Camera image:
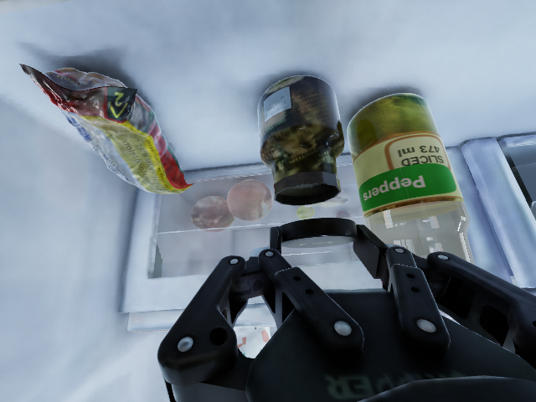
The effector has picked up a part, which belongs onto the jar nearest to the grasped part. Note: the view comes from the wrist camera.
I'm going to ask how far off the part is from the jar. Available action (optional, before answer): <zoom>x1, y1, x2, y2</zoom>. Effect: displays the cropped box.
<zoom>230, 140, 380, 290</zoom>
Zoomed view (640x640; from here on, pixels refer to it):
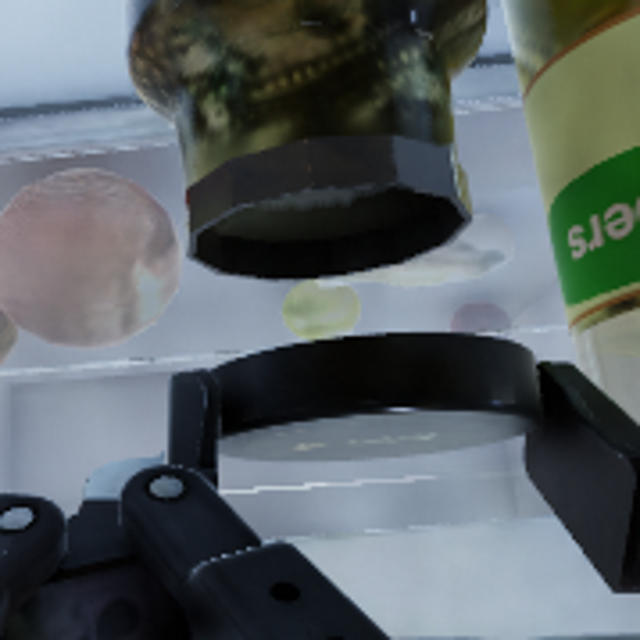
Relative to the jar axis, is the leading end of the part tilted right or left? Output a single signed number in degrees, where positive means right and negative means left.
1
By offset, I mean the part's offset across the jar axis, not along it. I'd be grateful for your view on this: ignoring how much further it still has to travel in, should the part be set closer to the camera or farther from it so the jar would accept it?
closer
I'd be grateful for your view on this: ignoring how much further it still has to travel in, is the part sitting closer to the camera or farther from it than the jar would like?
farther
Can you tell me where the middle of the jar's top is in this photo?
[325, 239]
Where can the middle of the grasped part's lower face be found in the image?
[360, 373]
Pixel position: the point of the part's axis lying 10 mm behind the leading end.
[366, 429]
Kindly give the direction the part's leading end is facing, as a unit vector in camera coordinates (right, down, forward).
[-0.04, -0.94, 0.33]
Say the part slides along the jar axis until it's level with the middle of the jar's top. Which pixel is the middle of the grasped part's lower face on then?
[343, 243]
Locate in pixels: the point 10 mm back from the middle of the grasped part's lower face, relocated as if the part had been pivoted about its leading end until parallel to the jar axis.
[367, 429]
